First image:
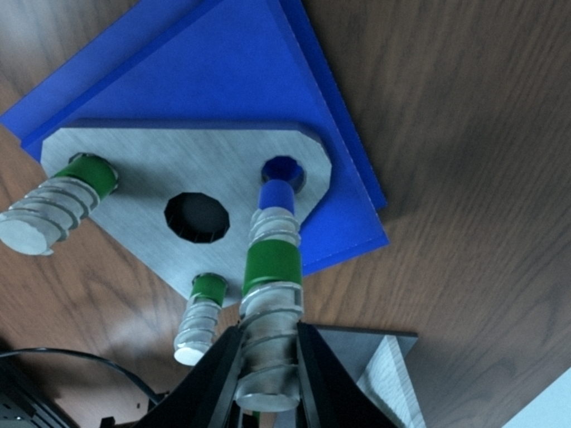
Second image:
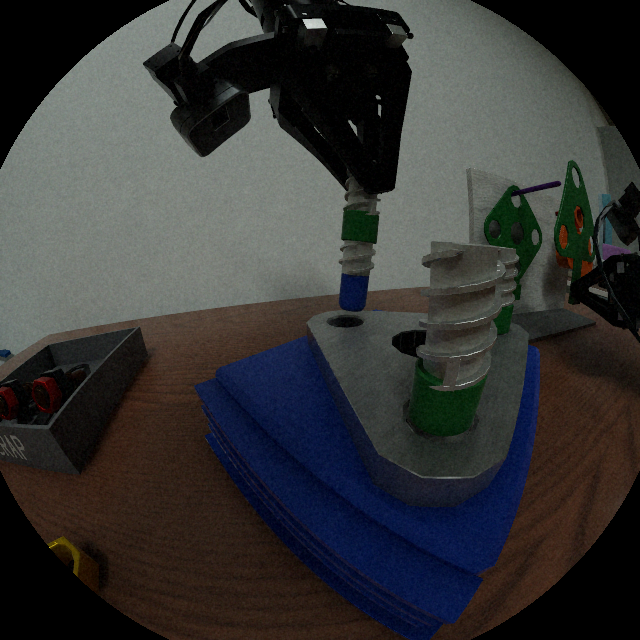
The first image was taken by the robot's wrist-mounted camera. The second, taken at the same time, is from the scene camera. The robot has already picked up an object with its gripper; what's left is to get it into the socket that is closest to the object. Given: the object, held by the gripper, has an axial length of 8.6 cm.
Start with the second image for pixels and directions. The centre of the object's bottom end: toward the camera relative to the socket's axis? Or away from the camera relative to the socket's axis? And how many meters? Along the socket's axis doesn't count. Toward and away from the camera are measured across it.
0.0016 m toward

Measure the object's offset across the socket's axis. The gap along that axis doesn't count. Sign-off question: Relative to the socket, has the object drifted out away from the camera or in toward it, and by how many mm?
In toward the camera, 1.6 mm

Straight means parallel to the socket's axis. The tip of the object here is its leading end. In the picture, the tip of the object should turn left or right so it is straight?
right

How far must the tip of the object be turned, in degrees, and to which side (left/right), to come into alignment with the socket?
8 degrees, right

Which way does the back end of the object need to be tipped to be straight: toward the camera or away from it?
The back end needs to be tipped toward the camera.
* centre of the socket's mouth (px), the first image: (282, 177)
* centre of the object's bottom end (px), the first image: (276, 190)
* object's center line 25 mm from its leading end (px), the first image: (275, 229)
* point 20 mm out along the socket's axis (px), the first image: (282, 199)
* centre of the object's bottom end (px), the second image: (351, 308)
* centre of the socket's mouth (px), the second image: (346, 320)
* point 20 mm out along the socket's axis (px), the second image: (345, 287)
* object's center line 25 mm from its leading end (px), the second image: (356, 265)
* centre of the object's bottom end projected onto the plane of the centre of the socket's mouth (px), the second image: (351, 321)
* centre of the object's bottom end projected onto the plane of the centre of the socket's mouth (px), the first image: (277, 182)

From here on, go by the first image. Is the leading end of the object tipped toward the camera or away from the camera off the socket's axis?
toward

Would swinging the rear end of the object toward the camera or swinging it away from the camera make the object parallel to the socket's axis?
toward

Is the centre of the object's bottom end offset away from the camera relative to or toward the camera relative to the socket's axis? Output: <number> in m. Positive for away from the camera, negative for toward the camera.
0.0027

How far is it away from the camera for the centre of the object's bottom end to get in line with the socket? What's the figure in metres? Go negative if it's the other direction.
-0.0027
